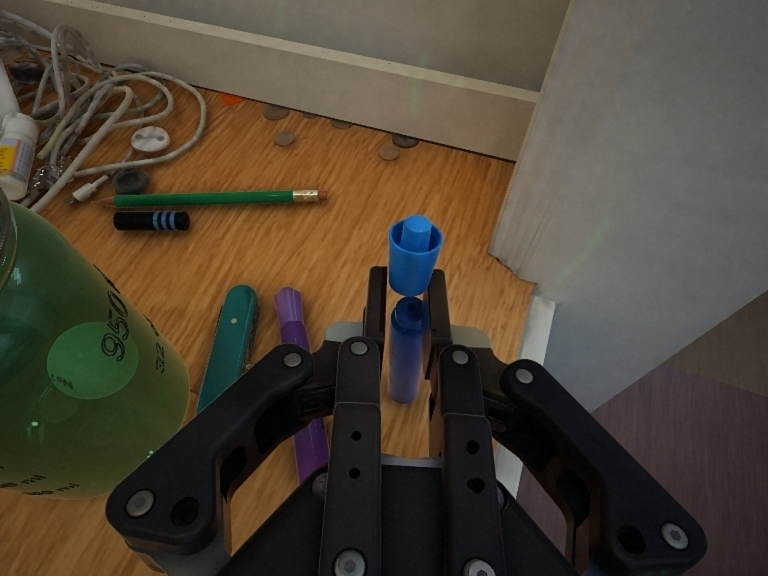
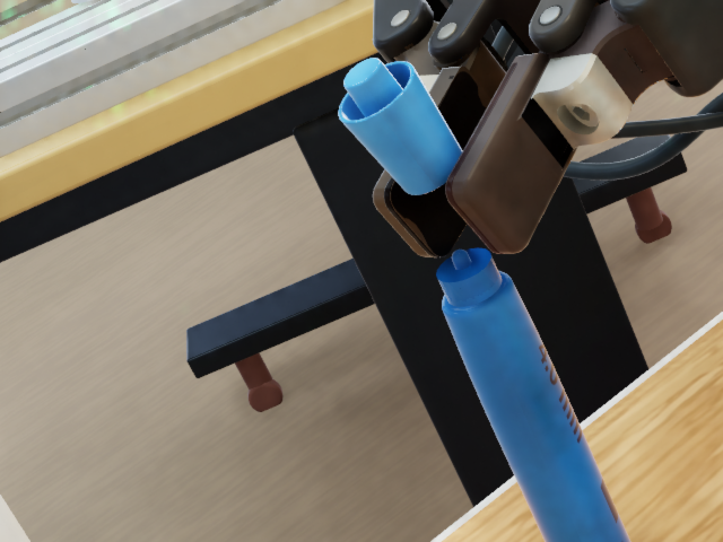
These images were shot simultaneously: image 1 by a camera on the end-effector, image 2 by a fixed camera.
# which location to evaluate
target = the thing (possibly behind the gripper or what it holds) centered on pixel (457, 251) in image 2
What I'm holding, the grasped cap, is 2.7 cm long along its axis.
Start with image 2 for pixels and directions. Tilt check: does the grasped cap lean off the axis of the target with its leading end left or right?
right
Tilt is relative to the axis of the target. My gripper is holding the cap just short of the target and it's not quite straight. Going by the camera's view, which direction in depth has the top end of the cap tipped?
Toward the camera
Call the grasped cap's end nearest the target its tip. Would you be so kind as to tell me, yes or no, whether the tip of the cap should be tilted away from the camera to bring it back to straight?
No
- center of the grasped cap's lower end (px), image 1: (408, 282)
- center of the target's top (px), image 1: (410, 304)
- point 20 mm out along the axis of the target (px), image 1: (413, 277)
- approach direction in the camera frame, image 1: [0.00, 0.52, 0.85]
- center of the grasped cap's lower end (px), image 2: (433, 170)
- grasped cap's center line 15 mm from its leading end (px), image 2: (394, 117)
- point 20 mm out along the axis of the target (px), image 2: (421, 171)
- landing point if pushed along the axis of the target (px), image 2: (468, 247)
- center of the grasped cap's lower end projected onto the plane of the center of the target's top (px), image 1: (406, 308)
